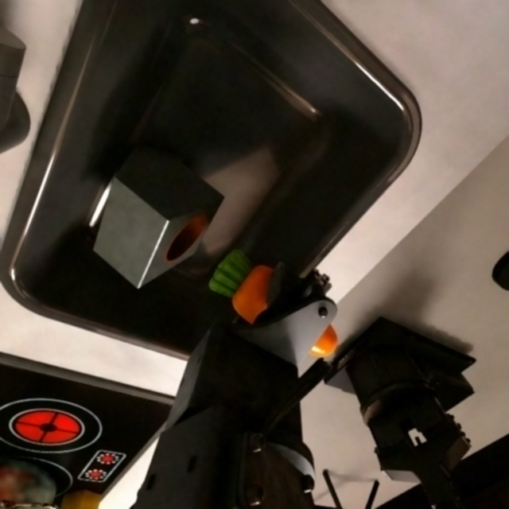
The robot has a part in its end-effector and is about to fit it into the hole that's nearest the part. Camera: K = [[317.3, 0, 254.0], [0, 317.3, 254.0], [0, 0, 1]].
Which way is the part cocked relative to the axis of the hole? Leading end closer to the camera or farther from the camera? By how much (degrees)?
closer, 3.6°
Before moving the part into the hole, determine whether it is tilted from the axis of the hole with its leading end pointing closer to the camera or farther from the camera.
closer
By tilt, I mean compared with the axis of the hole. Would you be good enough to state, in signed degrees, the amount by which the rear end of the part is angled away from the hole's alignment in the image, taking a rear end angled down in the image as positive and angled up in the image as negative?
-3.1°
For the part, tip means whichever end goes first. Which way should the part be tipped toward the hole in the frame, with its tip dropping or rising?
rising
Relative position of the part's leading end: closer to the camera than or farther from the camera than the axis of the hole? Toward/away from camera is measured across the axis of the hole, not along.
farther
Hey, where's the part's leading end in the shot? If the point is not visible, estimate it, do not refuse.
(219, 264)
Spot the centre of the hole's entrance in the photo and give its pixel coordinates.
(187, 238)
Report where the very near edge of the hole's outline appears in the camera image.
(179, 232)
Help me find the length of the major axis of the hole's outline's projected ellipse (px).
57 px
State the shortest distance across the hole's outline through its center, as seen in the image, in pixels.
17 px
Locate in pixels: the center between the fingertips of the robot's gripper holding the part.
(269, 297)
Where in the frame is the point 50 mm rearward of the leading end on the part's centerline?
(281, 309)
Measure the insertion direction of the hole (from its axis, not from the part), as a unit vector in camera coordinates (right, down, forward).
[-0.77, -0.62, 0.11]
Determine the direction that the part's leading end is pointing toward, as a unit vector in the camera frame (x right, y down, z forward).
[-0.81, -0.59, 0.05]
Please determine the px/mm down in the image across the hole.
1.5
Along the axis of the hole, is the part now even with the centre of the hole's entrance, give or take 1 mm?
no
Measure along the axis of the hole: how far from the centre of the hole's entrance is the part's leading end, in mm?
26.2 mm
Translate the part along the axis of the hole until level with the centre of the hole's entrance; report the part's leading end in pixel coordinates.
(189, 239)
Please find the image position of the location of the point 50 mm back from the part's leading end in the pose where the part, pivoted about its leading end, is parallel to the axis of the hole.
(278, 313)
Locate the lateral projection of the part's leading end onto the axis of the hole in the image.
(217, 263)
